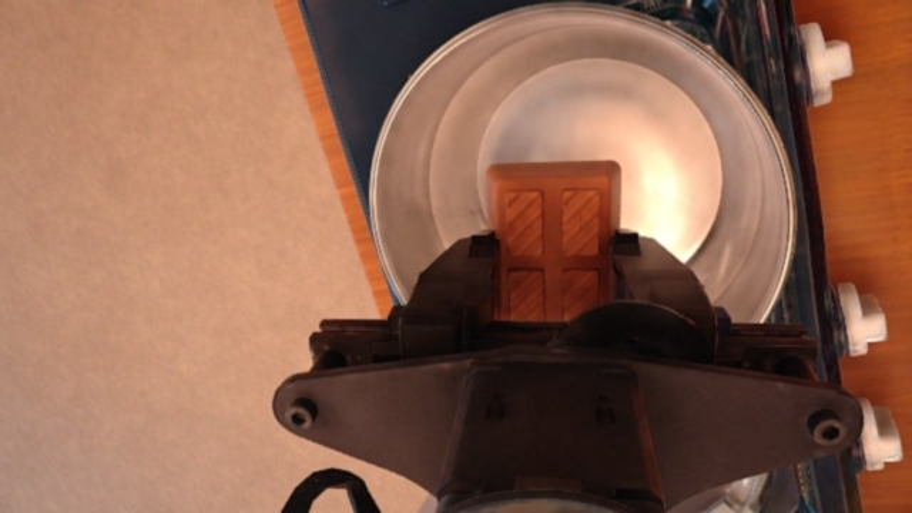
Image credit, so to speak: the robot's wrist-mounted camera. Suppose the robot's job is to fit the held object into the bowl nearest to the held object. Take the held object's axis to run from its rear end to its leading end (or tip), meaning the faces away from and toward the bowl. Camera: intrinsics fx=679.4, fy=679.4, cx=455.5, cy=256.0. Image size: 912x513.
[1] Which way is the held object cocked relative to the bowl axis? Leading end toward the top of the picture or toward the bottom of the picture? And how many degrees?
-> 4° down
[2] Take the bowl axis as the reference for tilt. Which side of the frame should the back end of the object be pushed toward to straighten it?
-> Left
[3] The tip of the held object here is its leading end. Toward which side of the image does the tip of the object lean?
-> Left
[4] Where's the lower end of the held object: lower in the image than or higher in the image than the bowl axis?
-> lower
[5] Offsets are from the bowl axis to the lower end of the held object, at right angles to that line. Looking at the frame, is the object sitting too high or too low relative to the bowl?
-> Too low
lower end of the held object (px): (553, 284)
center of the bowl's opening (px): (559, 228)
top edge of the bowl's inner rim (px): (572, 11)
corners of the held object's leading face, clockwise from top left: (485, 163), (621, 159), (616, 395), (494, 393)
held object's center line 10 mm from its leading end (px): (553, 297)
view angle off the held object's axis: 20°
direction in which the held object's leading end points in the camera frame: [0.14, -0.31, 0.94]
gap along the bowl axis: 7 mm
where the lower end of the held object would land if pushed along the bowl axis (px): (559, 274)
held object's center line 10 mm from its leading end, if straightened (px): (544, 298)
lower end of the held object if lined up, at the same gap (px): (553, 237)
